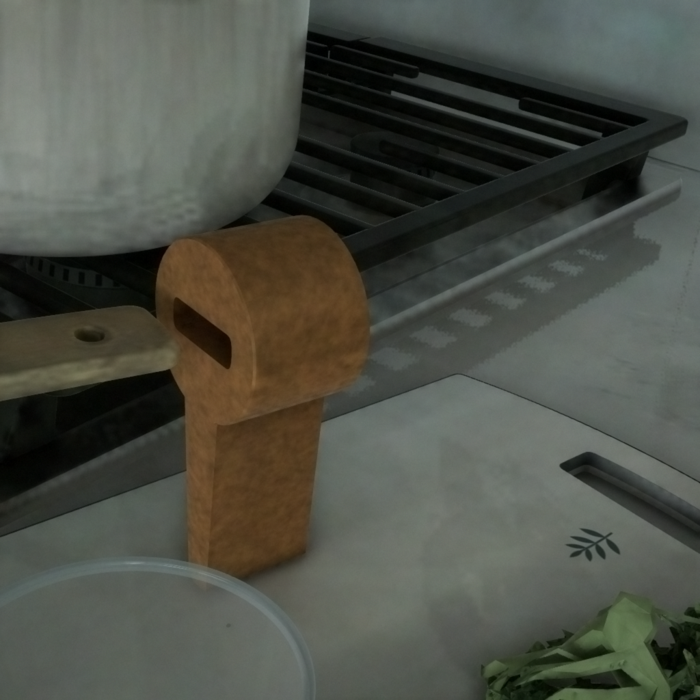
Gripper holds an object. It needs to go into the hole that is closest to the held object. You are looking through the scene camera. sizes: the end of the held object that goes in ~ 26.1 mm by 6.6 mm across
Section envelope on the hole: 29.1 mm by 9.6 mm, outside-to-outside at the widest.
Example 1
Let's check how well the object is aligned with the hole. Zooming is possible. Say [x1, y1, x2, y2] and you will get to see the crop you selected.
[0, 160, 310, 470]
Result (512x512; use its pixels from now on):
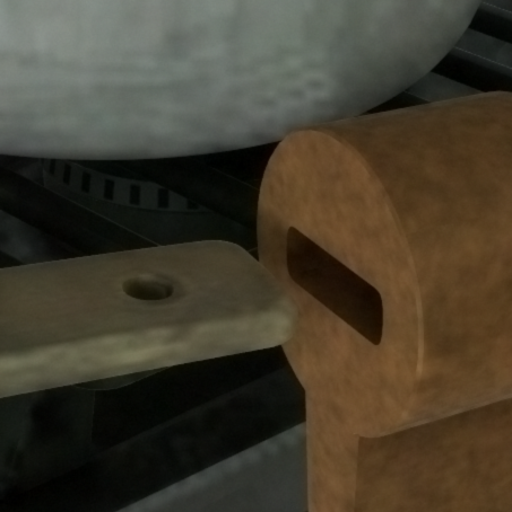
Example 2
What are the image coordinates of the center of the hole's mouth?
(333, 284)
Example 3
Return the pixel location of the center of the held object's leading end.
(272, 287)
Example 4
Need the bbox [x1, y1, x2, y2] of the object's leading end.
[240, 243, 306, 332]
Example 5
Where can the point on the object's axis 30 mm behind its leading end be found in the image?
(83, 318)
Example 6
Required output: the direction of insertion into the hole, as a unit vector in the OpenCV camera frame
[0.79, -0.22, 0.57]
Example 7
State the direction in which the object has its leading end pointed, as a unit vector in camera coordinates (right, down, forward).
[0.81, -0.16, 0.56]
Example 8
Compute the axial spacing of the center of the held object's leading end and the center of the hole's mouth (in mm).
10 mm
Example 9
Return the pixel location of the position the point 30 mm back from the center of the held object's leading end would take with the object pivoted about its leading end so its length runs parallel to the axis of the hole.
(86, 331)
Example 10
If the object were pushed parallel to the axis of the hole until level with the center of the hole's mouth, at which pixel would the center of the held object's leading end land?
(330, 273)
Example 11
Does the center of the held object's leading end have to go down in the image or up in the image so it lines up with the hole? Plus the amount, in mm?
down, 2 mm
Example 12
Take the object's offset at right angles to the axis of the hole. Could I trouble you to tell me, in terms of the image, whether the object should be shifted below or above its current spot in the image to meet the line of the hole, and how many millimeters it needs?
Below, 2 mm
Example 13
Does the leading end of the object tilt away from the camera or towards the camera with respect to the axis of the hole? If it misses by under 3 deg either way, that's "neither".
neither
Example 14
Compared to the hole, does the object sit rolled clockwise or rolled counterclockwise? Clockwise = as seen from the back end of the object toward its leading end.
clockwise
